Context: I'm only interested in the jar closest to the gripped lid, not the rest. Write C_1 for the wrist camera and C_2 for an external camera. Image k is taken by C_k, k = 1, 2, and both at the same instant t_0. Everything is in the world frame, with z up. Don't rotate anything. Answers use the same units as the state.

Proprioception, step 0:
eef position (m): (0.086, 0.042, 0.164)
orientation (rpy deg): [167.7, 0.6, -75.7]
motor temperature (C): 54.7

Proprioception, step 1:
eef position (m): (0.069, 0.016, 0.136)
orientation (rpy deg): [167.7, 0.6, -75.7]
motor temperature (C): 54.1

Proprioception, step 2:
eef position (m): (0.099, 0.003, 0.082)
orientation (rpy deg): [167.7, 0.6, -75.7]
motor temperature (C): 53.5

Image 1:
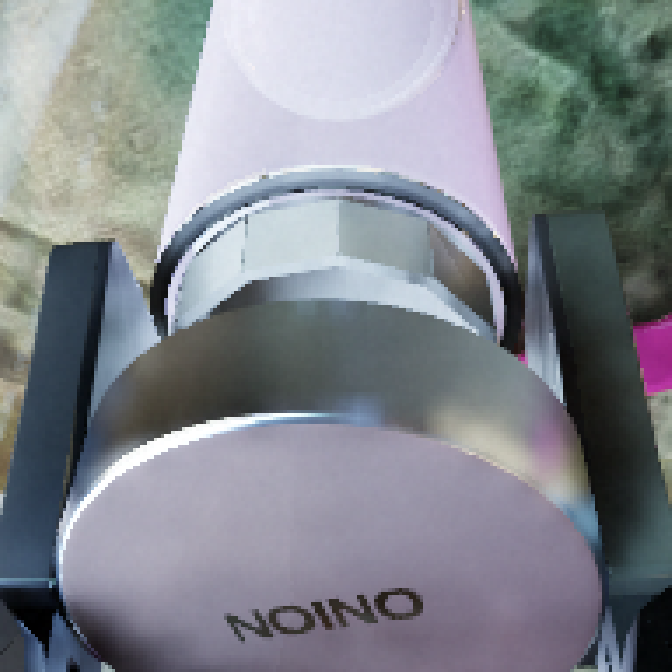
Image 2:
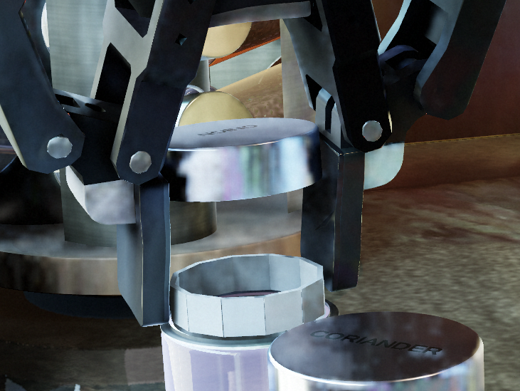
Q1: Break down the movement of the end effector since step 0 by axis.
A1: (0.013, -0.039, -0.082)

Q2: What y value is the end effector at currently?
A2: 0.003

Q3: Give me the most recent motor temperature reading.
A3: 53.5 C

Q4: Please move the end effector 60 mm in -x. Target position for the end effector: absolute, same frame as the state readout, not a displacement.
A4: (0.039, 0.003, 0.082)
